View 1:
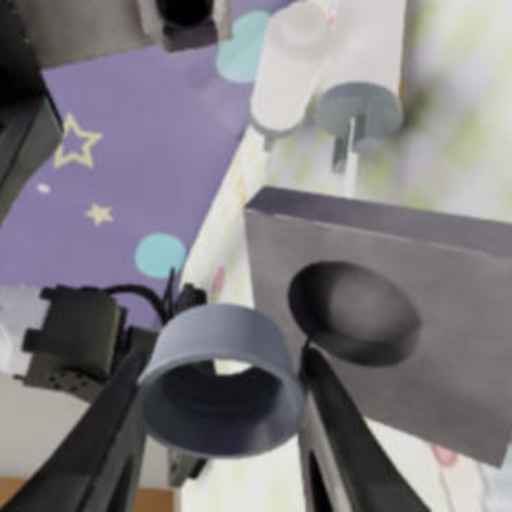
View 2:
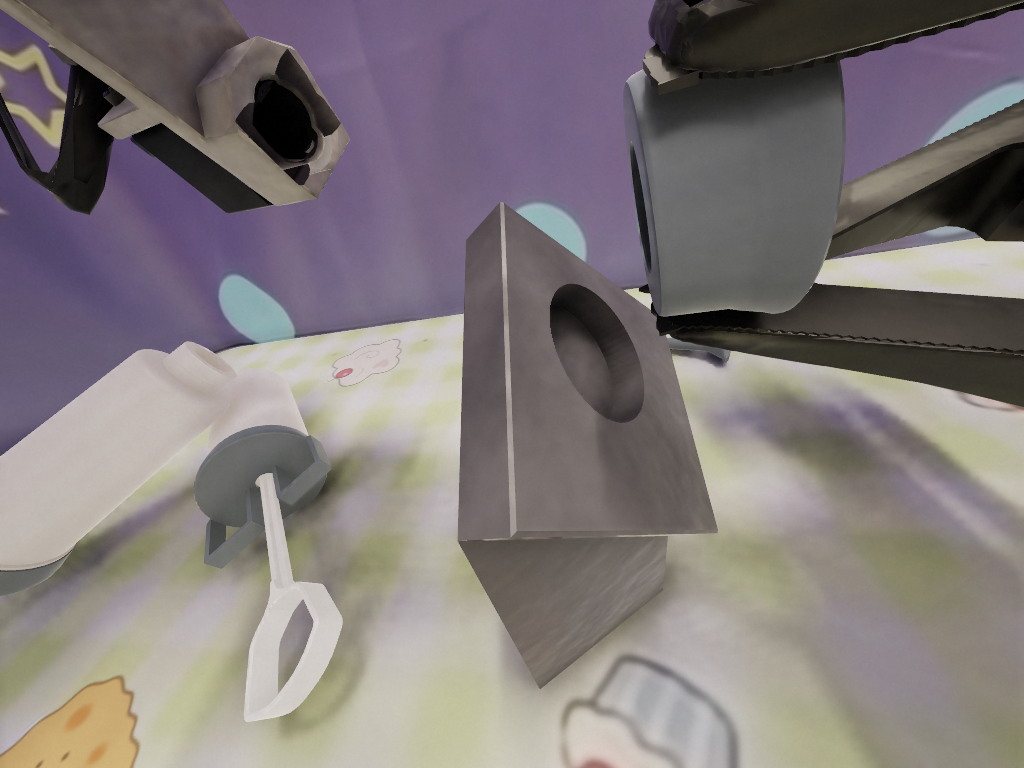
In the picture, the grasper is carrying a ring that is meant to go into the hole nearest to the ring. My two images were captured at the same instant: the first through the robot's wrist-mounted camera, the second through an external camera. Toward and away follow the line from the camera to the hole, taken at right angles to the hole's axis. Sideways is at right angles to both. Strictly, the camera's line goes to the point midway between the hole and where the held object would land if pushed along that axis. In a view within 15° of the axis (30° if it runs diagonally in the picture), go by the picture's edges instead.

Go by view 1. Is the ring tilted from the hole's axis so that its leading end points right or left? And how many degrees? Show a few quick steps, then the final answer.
Leading end at (223, 349)
10 mm back along its center line: (220, 388)
If it were straight, that would be at (200, 383)
The difference has a component of 20.5 px right
At about 4.71 px/mm, that's 20.5 / 4.71 = 4.4 mm
Its rear end leans asin(4.4 / 10) = 26° that way, so its leading end points left
Answer: Left, 26 degrees
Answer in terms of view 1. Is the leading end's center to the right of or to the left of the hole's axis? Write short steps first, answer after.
Leading end at (223, 349), hole at (349, 316)
Gap along the axis ≈ 24.4 mm
Pushed straight in, it lands at (266, 284)
Its miss has a component of 88.3 px left
Scale that way ≈ 3.87 px/mm
Offset = 88.3 / 3.87 = 22.8 mm
Answer: Left
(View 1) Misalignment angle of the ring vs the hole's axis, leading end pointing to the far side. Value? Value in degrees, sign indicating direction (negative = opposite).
8
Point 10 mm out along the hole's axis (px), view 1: (338, 344)
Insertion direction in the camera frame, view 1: [0.47, -0.44, 0.76]
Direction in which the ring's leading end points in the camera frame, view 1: [0.02, -0.49, 0.87]
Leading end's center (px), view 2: (640, 212)
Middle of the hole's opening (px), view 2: (601, 350)
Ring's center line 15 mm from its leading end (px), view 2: (762, 173)
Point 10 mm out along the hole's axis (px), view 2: (641, 330)
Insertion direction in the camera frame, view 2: [-0.65, 0.34, 0.68]
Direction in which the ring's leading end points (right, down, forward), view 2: [-0.92, 0.16, 0.35]
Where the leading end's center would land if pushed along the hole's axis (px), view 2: (526, 298)
